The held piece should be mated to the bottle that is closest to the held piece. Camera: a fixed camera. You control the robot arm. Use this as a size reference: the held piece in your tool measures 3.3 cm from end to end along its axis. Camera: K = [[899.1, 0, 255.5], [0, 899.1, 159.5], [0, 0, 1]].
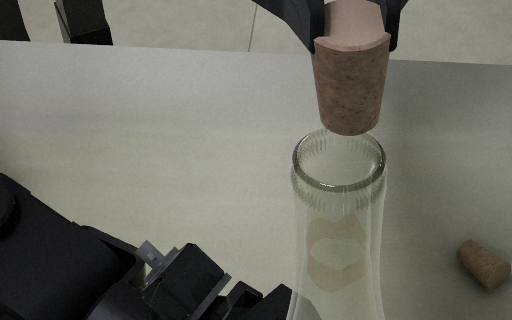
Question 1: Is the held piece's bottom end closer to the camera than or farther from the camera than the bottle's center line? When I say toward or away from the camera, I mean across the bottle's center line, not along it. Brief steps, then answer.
Leading end at (349, 118), bottle at (338, 155)
Gap along the axis ≈ 13.6 mm
Pushed straight in, it lands at (348, 151)
Its miss has a component of 3.9 px farther from the camera
Scale that way ≈ 2.39 px/mm
Offset = 3.9 / 2.39 = 1.6 mm
Answer: Farther
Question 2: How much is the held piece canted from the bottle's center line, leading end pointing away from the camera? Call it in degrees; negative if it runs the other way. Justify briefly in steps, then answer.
Leading end at (349, 118)
30 mm back along its center line: (350, 32)
If it were straight, that would be at (352, 34)
The difference has a component of 1.5 px farther from the camera
At about 2.34 px/mm, that's 1.5 / 2.34 = 0.6 mm
Its back end leans asin(0.6 / 30) = 1° that way, so its leading end points closer to the camera
Answer: -1
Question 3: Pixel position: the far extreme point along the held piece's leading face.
(350, 98)
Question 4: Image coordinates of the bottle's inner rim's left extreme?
(301, 153)
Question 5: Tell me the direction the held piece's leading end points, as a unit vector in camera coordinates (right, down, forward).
[0.07, 0.72, 0.69]
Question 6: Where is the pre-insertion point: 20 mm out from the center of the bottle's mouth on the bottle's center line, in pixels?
(340, 104)
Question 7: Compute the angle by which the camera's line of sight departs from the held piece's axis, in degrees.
48°
